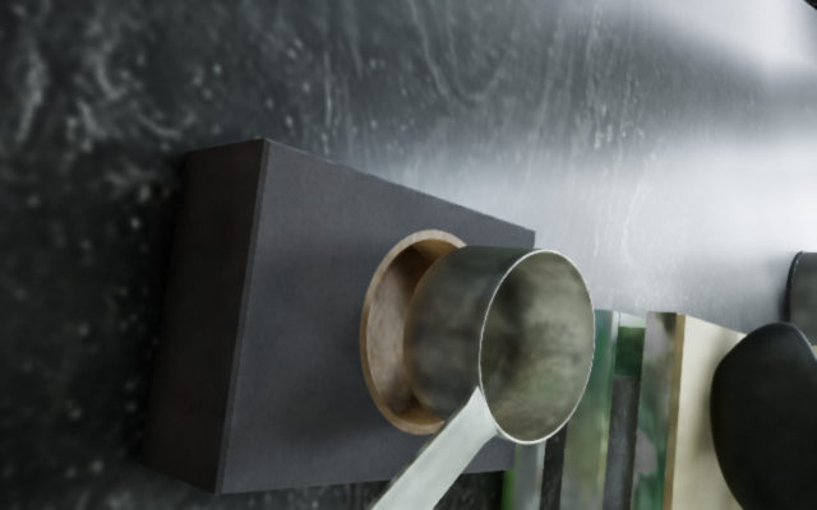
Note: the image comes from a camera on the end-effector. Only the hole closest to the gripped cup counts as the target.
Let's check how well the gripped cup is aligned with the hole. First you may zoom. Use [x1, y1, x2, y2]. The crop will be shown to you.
[280, 110, 650, 480]
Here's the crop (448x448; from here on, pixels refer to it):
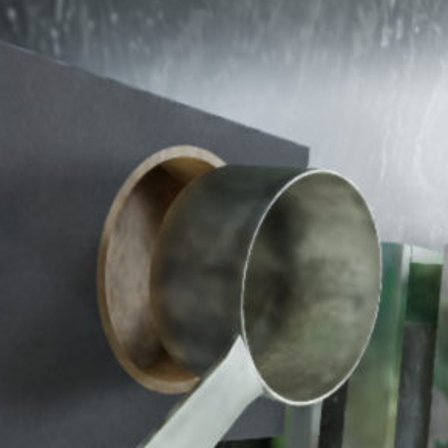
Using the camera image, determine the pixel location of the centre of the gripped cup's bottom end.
(218, 270)
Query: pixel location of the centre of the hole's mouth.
(186, 268)
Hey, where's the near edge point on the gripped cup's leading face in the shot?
(144, 262)
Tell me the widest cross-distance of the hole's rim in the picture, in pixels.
226 px
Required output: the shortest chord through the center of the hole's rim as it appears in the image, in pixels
147 px
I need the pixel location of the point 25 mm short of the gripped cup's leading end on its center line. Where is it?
(323, 287)
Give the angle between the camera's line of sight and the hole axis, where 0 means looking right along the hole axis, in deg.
49°
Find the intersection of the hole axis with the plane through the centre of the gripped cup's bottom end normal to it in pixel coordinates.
(215, 271)
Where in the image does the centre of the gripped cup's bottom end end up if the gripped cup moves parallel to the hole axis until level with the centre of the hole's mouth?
(189, 267)
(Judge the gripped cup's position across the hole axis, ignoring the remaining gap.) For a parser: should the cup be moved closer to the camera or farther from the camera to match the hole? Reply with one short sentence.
It should be moved closer to the camera.
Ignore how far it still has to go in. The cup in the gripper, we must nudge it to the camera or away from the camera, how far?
To the camera, 0.9 mm.
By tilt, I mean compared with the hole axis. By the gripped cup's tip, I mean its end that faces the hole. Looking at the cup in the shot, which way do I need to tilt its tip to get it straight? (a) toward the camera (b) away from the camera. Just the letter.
a
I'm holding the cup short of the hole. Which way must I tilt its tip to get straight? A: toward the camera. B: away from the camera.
A
